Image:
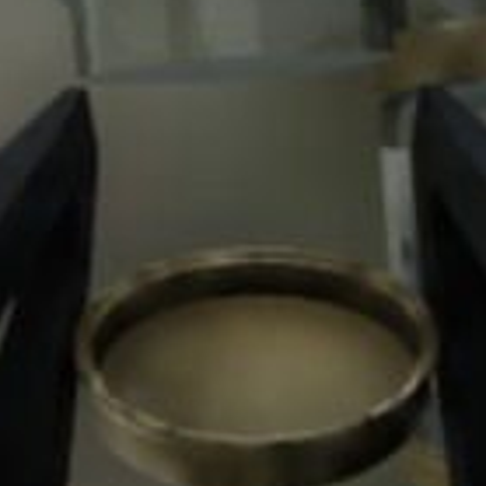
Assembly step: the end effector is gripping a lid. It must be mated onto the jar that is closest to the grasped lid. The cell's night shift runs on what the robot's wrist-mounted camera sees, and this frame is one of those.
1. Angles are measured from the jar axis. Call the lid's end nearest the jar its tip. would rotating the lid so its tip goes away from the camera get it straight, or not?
yes
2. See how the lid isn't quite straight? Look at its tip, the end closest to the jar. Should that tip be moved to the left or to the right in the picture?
Left
